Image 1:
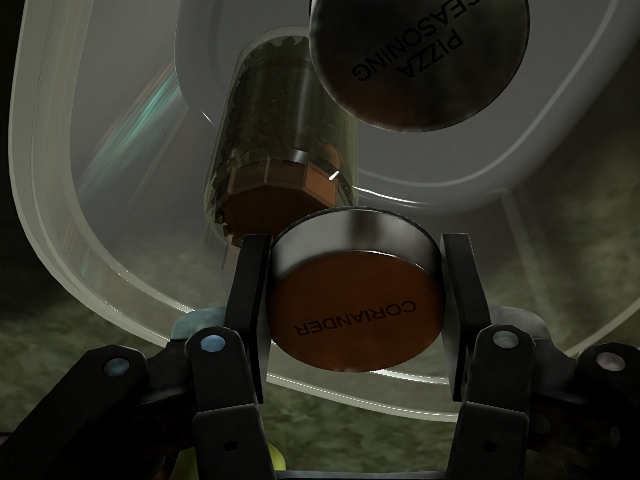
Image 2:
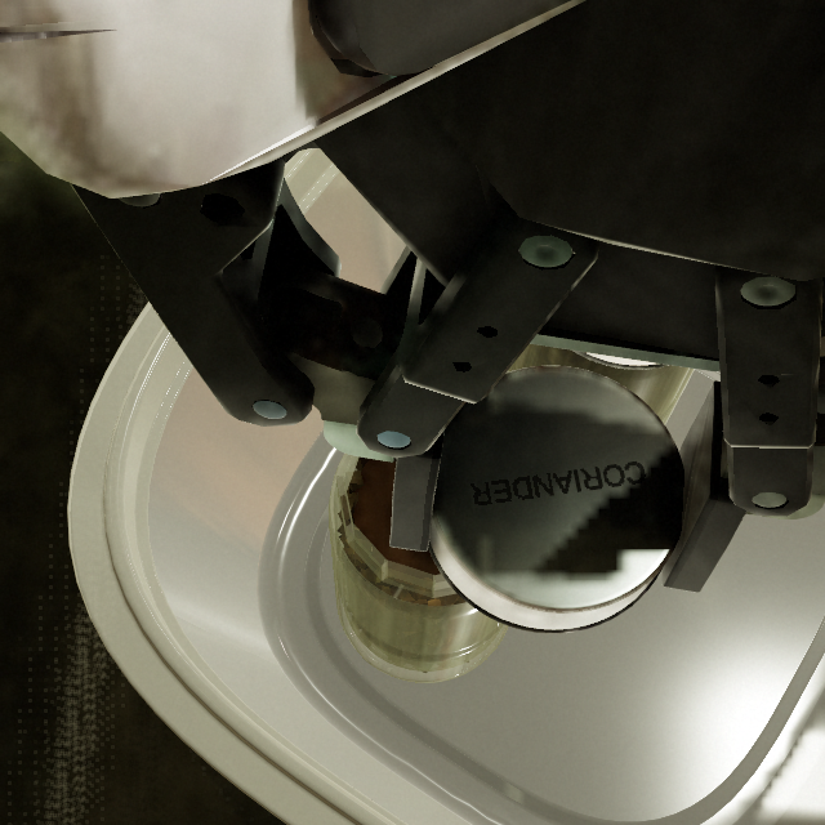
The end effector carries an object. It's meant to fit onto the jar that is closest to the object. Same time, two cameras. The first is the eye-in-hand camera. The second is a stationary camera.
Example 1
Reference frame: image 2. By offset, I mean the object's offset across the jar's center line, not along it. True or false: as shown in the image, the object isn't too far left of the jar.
True
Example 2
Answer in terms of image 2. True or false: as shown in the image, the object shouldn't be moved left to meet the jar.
False
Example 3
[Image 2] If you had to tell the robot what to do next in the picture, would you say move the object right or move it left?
I'd say move it left.
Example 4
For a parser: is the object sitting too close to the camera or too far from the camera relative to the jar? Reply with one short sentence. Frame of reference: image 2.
It is too close to the camera.
